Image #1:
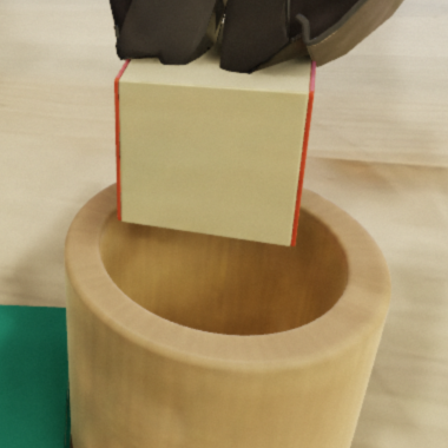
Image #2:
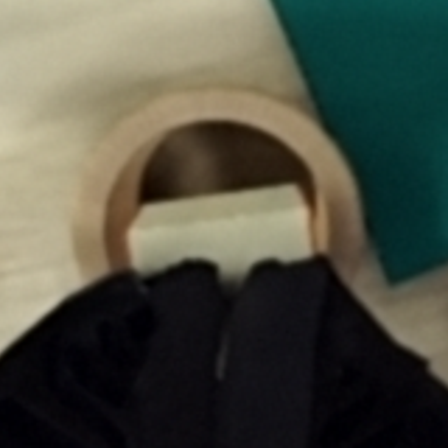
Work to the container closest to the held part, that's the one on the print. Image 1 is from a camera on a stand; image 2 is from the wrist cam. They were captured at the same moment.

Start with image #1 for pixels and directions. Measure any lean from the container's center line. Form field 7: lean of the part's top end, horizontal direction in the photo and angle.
Left, 2°
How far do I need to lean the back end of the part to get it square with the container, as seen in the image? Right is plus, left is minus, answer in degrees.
2°
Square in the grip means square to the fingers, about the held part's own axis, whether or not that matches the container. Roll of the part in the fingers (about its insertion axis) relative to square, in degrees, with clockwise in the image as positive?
-10°
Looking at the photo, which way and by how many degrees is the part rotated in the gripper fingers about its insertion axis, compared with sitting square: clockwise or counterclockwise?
counterclockwise, 10°
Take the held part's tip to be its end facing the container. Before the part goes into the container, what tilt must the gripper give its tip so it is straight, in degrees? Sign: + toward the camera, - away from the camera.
-2°
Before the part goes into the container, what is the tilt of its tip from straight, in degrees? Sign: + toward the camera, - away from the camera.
+2°
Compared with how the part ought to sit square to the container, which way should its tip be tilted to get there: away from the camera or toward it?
Away from the camera
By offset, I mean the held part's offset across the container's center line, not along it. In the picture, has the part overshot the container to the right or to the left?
It has overshot to the left.
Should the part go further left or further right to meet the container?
right
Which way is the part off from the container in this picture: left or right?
left
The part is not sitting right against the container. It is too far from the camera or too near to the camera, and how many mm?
Too far from the camera, by 6.3 mm.
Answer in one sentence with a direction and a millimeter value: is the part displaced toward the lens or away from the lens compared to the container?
It is displaced 6.3 mm away from the lens.
